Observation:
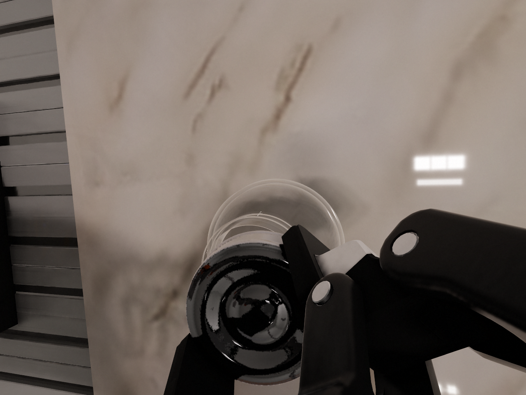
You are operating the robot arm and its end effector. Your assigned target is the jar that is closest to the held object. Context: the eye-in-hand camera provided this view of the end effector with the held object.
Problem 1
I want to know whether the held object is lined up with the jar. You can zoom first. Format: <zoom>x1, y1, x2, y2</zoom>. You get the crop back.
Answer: <zoom>160, 125, 430, 395</zoom>
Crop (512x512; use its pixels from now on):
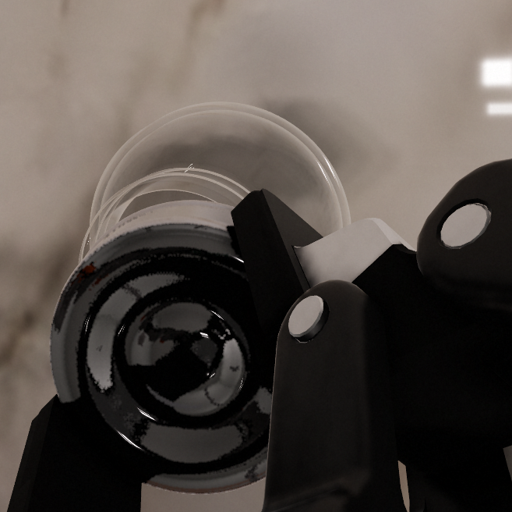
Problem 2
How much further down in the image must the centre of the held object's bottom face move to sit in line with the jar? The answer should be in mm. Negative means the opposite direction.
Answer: -3.5
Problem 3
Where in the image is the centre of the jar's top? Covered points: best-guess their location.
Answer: [173, 284]
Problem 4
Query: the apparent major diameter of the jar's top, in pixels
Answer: 213 px
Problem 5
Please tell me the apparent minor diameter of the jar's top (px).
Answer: 191 px
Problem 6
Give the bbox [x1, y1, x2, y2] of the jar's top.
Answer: [76, 179, 278, 387]
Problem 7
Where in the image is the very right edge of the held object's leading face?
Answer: [331, 338]
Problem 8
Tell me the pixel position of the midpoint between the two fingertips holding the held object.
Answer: [183, 323]
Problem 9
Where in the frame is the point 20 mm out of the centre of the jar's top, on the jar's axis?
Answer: [143, 320]
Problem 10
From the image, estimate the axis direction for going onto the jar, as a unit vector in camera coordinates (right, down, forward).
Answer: [0.25, -0.10, 0.96]
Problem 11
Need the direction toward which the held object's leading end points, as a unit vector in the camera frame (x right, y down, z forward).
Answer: [0.14, -0.11, 0.98]
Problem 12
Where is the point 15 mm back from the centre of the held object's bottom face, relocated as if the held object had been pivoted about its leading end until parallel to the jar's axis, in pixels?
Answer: [174, 365]
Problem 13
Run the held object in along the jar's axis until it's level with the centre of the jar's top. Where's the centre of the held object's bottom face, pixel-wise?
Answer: [211, 303]
